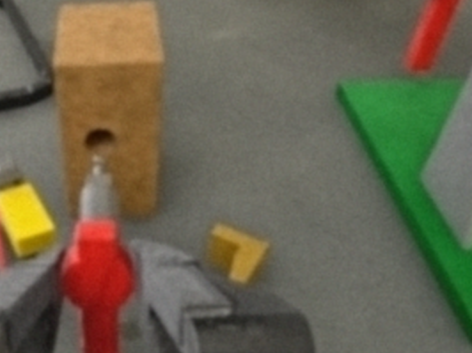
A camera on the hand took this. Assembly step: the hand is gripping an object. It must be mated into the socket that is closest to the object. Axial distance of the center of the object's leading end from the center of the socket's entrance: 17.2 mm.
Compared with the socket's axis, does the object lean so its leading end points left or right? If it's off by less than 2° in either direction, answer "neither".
neither
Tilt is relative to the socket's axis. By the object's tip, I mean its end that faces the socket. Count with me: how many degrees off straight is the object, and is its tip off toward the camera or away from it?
12 degrees, away from the camera.
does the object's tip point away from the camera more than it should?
yes
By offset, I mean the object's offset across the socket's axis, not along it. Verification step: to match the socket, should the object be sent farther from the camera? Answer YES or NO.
YES
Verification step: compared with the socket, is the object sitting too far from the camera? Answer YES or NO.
NO
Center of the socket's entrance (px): (100, 142)
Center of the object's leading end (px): (99, 164)
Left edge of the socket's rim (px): (84, 142)
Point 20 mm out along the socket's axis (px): (100, 173)
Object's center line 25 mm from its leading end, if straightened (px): (99, 209)
